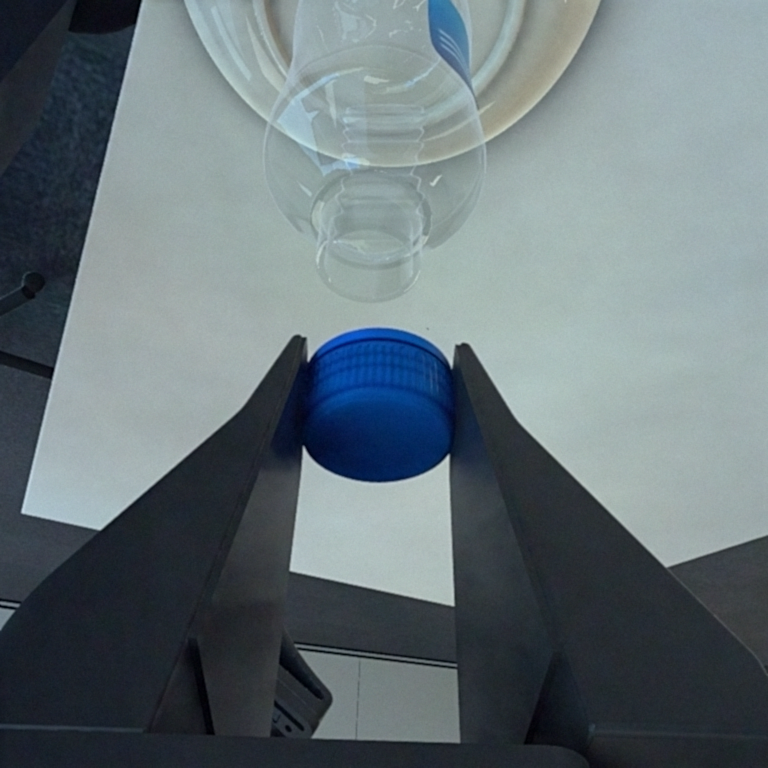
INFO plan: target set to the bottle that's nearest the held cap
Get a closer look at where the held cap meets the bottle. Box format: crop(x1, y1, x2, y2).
crop(260, 150, 580, 470)
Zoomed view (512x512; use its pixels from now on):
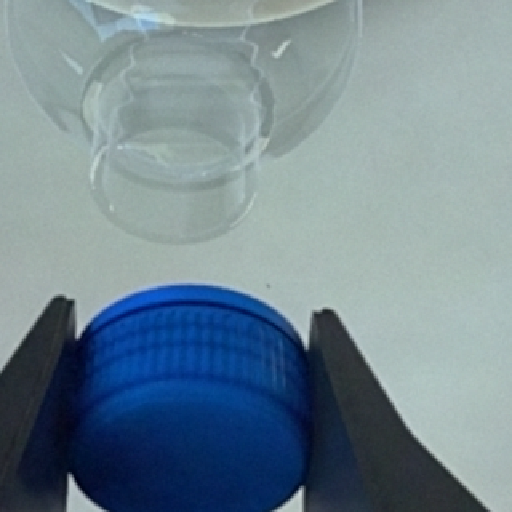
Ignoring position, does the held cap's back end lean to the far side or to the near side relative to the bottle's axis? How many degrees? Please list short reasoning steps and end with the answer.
If it were straight, the held cap would be seen about 54° from end-on
It's seen about 48° from end-on
Its back end leans 54 - 48 = 6° to the near side, so its leading end points to the far side
So: near side, 6 degrees
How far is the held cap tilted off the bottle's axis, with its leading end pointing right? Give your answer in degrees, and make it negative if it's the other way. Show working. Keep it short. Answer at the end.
Leading end at (190, 370)
10 mm back along its center line: (189, 428)
If it were straight, that would be at (187, 433)
The difference has a component of 1.9 px right
At about 7.79 px/mm, that's 1.9 / 7.79 = 0.2 mm
Its back end leans asin(0.2 / 10) = 1° that way, so its leading end points left
So: -1
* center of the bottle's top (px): (173, 186)
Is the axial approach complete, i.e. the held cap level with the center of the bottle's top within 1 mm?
no
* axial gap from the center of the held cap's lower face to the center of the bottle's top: 34.7 mm
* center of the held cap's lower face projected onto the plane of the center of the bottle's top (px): (197, 192)
